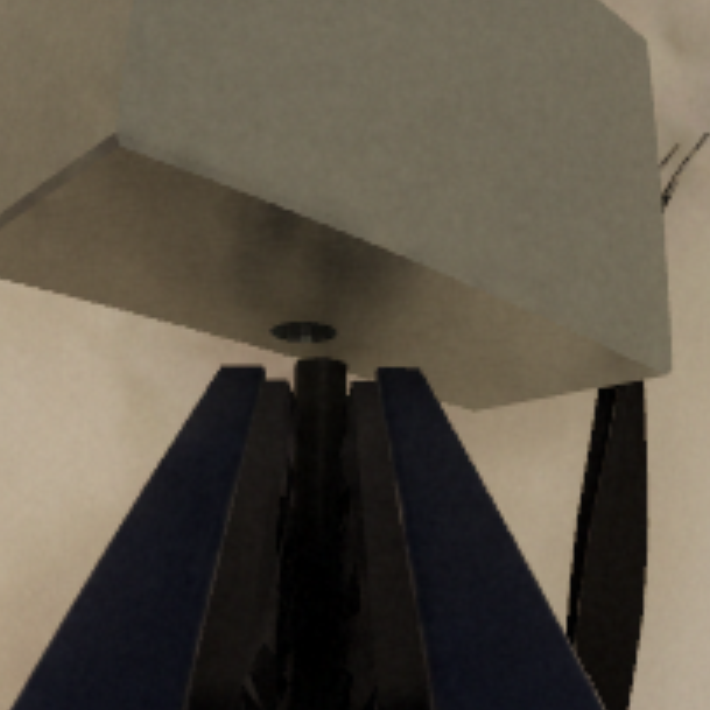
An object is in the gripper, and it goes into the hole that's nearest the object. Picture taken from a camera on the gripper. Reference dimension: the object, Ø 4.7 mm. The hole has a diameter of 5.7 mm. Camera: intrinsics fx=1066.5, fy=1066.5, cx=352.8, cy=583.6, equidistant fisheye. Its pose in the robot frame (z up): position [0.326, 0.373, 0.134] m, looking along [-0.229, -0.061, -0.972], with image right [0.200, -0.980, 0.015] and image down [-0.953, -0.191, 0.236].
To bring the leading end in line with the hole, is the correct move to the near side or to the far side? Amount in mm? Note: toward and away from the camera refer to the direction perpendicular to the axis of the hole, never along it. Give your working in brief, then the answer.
Leading end at [321, 365], hole at [303, 332]
Gap along the axis ≈ 1.7 mm
Pushed straight in, it lands at [321, 347]
Its miss has a component of 14.3 px to the far side
Scale that way ≈ 3.52 px/mm
Offset = 14.3 / 3.52 = 4.1 mm
Answer: 4.1 mm to the near side

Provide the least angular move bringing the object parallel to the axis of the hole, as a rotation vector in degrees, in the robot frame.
[0, 1, -1]

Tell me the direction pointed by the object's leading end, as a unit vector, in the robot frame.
[0.93, 0.18, -0.31]

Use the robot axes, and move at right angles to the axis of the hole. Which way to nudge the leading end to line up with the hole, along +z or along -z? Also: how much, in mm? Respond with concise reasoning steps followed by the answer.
Move right ≈ -1.6 mm, along [0.16, -0.99, -0.02]
Move to the far side ≈ -4.1 mm, along [-0.32, -0.03, -0.95]
z: -1.6 × -0.02 + -4.1 × -0.95 = 3.9 mm
Answer: 3.9 mm +z

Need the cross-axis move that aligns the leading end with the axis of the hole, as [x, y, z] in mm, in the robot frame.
[1.0, 1.7, 3.9]

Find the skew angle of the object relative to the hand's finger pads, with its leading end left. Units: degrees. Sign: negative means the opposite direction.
0
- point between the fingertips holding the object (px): [318, 521]
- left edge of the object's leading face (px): [294, 364]
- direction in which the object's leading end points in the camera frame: [0.01, -1.00, 0.08]
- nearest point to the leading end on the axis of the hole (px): [303, 351]
